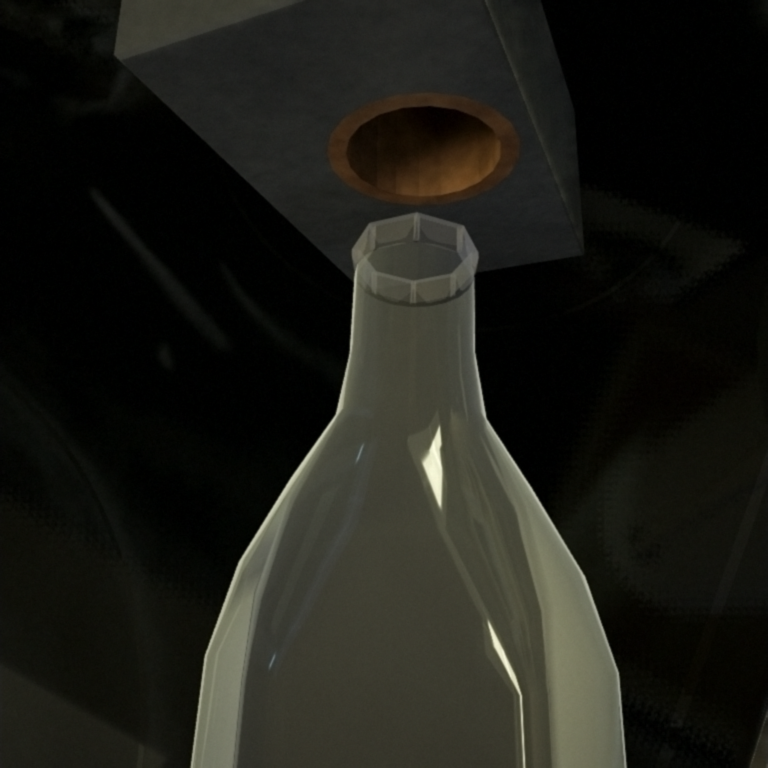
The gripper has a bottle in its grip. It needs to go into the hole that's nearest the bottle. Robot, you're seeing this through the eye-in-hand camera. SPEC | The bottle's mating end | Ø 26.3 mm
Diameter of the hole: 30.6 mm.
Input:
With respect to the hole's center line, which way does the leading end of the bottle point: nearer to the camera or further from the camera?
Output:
Further
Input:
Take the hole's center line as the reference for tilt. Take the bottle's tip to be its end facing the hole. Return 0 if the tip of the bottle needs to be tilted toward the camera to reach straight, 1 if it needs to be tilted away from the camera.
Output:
0
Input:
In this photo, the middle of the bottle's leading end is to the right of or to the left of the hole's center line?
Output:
Left
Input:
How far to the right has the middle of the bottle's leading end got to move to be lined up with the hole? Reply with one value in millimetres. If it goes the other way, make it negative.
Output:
1.6
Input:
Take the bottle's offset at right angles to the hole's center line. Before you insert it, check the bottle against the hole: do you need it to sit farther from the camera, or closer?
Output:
Closer
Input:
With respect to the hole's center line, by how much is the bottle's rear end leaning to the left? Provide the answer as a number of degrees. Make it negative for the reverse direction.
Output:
1.1
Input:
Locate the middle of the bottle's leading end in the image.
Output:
(415, 250)
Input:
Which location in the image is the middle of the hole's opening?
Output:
(423, 155)
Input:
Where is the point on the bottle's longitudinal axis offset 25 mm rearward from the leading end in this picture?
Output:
(412, 360)
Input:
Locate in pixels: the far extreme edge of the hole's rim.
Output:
(422, 196)
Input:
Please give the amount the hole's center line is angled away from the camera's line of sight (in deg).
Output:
56.1
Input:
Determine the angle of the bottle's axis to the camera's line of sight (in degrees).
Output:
55.7
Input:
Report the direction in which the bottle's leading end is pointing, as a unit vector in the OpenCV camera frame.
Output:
[0.04, -0.91, 0.42]
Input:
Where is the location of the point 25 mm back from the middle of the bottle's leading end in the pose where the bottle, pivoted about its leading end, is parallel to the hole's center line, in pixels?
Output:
(414, 366)
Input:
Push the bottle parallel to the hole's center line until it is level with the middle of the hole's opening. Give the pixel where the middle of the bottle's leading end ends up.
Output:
(415, 182)
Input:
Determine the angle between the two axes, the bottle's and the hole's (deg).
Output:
7.0
